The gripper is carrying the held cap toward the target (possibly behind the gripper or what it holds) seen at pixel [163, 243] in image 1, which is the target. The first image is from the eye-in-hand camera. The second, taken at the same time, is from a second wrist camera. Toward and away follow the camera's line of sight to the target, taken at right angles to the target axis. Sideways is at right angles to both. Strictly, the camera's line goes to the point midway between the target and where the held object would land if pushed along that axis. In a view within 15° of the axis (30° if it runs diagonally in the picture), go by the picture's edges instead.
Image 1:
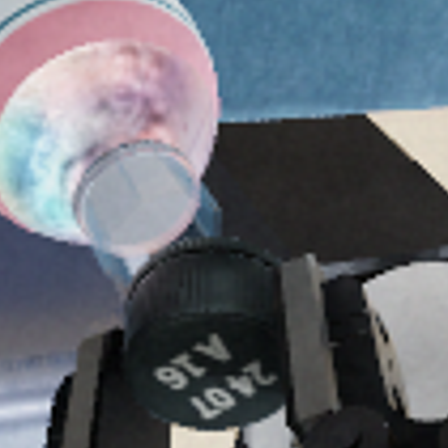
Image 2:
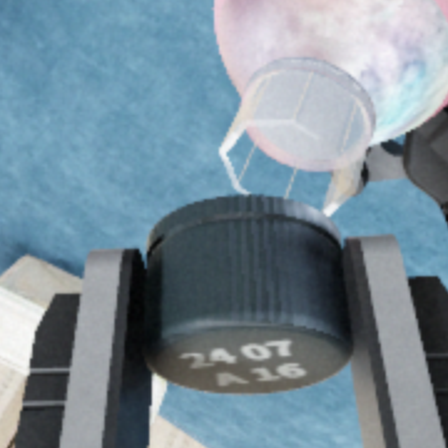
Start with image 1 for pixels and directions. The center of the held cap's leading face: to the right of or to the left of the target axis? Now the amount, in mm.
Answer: 2.0 mm right

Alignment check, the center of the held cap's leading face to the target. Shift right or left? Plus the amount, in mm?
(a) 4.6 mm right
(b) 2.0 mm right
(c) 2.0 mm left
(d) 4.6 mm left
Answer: c

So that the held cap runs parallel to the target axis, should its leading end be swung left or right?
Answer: left

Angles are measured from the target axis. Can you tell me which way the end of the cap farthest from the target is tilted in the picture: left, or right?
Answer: Left

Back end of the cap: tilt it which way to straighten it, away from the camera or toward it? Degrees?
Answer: Away from the camera, 10°

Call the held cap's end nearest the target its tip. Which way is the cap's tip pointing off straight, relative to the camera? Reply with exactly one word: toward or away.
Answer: away

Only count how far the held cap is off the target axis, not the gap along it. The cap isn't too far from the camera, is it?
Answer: Yes, it is.

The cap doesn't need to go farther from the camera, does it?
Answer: No, it doesn't.

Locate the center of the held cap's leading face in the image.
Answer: (213, 303)

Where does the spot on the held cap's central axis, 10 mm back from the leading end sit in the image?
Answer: (213, 341)

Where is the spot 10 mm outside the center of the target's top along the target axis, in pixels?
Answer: (182, 274)

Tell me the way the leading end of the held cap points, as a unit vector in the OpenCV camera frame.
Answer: [0.00, -0.47, 0.88]

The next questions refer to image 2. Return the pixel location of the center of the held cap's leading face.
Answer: (243, 245)

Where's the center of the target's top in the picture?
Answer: (285, 170)

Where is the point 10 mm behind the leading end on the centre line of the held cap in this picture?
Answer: (245, 305)

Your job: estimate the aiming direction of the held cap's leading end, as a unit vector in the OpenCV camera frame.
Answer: [0.00, -0.74, 0.67]

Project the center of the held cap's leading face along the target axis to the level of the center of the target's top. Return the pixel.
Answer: (275, 163)

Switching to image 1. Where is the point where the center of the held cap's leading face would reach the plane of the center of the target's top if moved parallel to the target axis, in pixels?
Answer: (175, 242)
